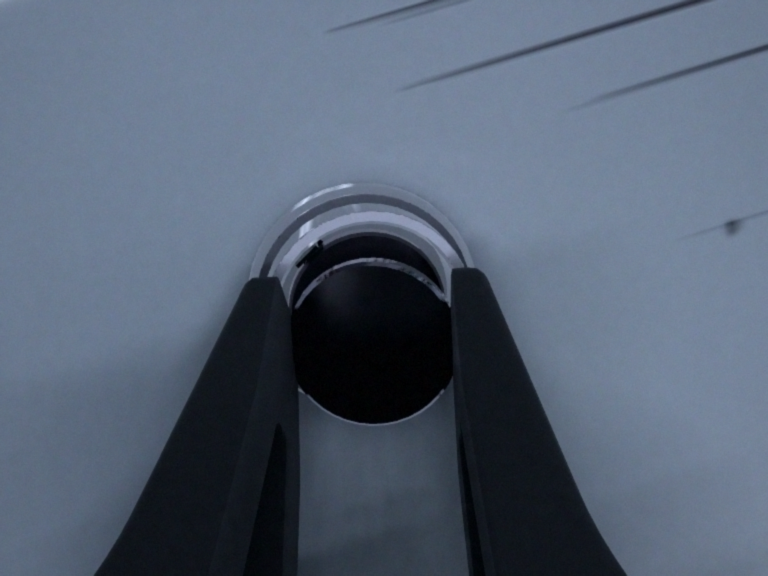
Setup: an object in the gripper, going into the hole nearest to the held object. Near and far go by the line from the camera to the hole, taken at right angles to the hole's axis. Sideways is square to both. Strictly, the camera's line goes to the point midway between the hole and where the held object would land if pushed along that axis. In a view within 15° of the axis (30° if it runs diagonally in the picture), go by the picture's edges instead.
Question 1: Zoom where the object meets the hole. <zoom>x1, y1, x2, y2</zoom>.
<zoom>150, 120, 520, 490</zoom>
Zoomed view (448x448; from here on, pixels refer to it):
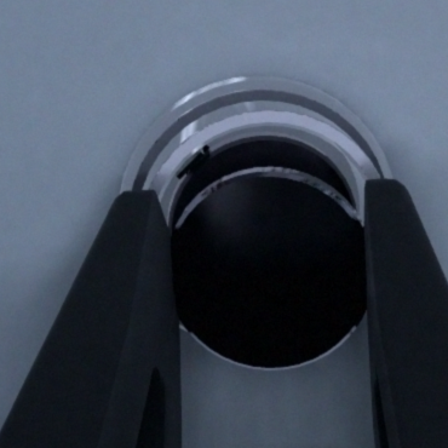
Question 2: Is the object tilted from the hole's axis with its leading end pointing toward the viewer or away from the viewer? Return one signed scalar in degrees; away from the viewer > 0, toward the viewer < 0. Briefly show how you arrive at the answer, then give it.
Leading end at (270, 264)
10 mm back along its center line: (265, 300)
If it were straight, that would be at (285, 302)
The difference has a component of 9.2 px toward the viewer
At about 10.42 px/mm, that's 9.2 / 10.42 = 0.9 mm
Its tail end leans asin(0.9 / 10) = 5° that way, so its leading end points away from the viewer
Answer: 5
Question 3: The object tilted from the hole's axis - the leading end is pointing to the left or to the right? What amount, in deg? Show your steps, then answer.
Leading end at (270, 264)
10 mm back along its center line: (265, 300)
If it were straight, that would be at (285, 302)
The difference has a component of 17.9 px to the left
At about 11.32 px/mm, that's 17.9 / 11.32 = 1.6 mm
Its tail end leans asin(1.6 / 10) = 9° that way, so its leading end points to the right
Answer: Right, 9°
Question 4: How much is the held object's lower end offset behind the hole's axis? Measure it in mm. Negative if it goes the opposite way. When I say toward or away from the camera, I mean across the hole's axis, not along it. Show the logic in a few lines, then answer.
Leading end at (270, 264), hole at (267, 236)
Gap along the axis ≈ 2.7 mm
Pushed straight in, it lands at (267, 255)
Its miss has a component of 17.6 px away from the viewer
Scale that way ≈ 9.36 px/mm
Offset = 17.6 / 9.36 = 1.9 mm
Answer: 1.9
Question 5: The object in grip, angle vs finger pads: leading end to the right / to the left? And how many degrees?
0°
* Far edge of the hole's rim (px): (305, 331)
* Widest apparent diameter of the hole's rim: 225 px
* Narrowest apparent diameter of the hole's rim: 210 px
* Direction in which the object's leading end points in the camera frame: [0.03, -0.26, 0.97]
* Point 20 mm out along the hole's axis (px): (299, 313)
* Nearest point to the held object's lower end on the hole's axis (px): (270, 244)
